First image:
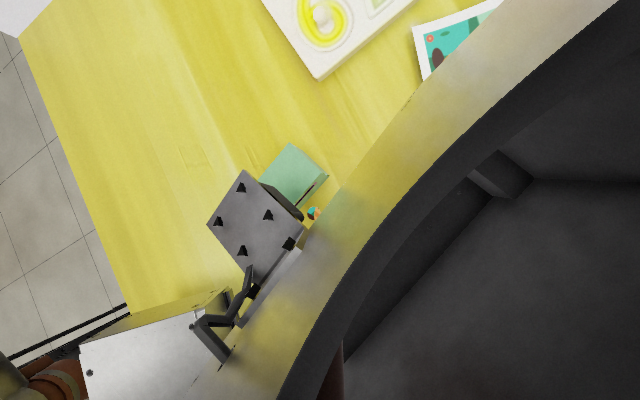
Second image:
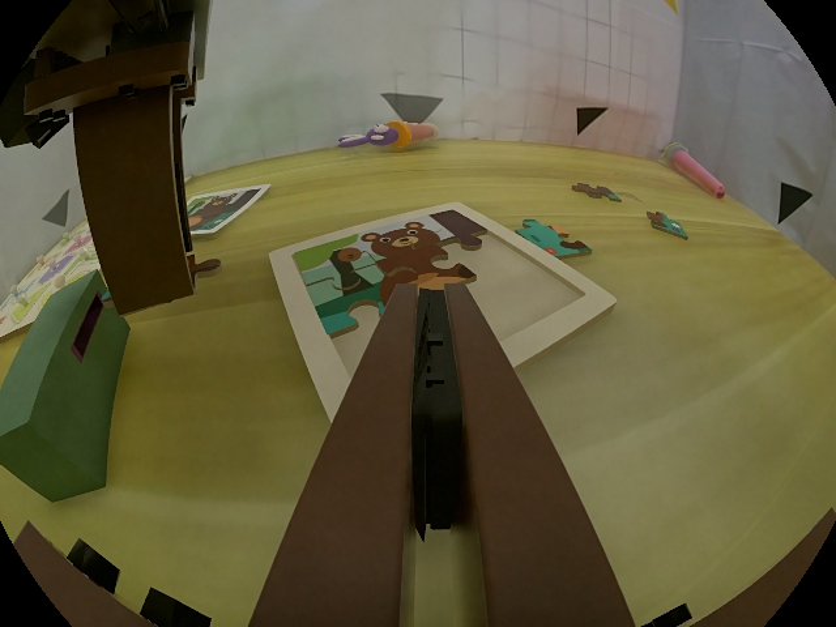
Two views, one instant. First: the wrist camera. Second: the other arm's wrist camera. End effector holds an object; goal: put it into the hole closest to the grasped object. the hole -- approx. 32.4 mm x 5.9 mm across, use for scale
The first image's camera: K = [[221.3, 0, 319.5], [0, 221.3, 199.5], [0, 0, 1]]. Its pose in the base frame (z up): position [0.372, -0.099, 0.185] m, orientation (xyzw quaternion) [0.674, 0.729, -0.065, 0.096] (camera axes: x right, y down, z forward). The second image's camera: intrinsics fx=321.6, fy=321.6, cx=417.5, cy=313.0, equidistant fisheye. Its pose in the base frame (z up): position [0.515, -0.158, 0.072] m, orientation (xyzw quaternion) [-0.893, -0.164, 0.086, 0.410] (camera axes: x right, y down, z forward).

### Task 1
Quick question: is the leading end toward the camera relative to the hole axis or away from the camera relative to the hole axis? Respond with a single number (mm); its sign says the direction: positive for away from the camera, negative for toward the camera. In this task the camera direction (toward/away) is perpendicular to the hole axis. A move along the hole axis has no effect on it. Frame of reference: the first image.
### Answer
-5.1
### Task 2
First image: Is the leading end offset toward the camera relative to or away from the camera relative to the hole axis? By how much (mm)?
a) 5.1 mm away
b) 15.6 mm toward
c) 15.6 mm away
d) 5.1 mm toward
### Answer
d
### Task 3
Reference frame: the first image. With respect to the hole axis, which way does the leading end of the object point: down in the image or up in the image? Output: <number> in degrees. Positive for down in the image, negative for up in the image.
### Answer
+7.2
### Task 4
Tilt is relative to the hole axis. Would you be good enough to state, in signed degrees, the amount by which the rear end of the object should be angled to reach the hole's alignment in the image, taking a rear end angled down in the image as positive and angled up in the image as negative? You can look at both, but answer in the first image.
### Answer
+7.2°
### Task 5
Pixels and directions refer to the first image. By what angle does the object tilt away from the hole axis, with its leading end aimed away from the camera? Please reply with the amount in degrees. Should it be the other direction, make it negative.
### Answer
-7.4
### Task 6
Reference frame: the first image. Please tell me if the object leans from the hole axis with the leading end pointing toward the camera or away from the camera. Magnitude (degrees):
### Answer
7.4° toward
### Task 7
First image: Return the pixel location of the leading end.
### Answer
(308, 209)
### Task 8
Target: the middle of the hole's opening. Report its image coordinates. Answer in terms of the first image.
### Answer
(299, 200)
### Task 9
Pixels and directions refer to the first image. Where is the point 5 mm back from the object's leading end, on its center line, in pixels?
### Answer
(314, 213)
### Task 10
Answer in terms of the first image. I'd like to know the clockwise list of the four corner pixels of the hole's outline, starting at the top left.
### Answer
(312, 184), (314, 185), (287, 215), (284, 216)
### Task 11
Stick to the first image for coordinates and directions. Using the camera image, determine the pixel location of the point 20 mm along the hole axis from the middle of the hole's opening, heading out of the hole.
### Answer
(318, 218)
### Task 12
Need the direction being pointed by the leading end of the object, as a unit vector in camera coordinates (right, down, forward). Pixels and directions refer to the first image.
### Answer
[-0.80, -0.60, 0.00]
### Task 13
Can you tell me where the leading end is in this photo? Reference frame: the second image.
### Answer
(102, 300)
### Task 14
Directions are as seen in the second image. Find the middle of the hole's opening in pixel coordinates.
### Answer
(89, 322)
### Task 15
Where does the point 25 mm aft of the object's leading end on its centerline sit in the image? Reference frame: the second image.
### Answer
(159, 282)
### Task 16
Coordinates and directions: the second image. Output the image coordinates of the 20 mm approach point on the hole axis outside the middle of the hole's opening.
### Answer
(127, 304)
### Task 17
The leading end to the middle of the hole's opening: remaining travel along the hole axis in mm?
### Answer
10.4 mm
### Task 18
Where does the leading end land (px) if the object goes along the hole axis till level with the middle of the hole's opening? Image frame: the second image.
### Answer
(83, 310)
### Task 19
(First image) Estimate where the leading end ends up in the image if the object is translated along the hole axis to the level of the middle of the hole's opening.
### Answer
(298, 199)
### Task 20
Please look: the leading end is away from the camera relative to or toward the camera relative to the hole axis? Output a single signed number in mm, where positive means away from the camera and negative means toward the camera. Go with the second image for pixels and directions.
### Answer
-0.7
